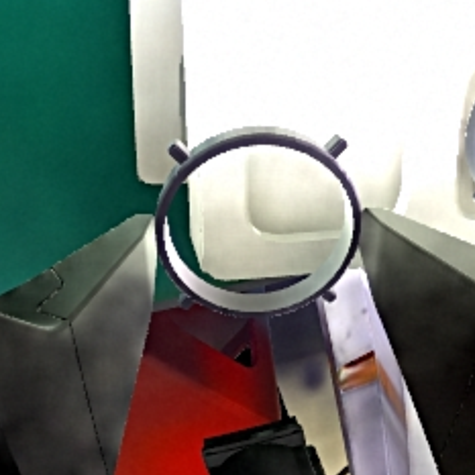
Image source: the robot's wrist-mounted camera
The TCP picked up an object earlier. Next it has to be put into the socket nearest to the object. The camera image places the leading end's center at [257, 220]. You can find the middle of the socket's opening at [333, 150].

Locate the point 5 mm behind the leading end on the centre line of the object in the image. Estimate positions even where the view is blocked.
[259, 230]
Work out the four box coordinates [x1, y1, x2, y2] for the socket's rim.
[242, 55, 417, 246]
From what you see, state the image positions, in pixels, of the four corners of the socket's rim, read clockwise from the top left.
[242, 55], [417, 56], [406, 231], [242, 246]
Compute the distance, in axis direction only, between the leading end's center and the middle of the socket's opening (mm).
22.0 mm
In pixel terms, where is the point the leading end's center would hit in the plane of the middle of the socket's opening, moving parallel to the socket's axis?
[242, 192]
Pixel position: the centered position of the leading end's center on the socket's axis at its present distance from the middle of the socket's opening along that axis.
[364, 169]
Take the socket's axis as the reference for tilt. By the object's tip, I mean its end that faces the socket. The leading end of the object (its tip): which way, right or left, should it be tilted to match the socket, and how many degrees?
Left, 6°
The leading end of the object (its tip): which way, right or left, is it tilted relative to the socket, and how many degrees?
Right, 6°
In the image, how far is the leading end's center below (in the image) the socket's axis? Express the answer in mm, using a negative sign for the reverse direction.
+11.1
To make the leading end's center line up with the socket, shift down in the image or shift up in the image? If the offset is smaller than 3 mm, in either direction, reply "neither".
Up
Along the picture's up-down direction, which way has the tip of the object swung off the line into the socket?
Upward
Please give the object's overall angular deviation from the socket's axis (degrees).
9 deg
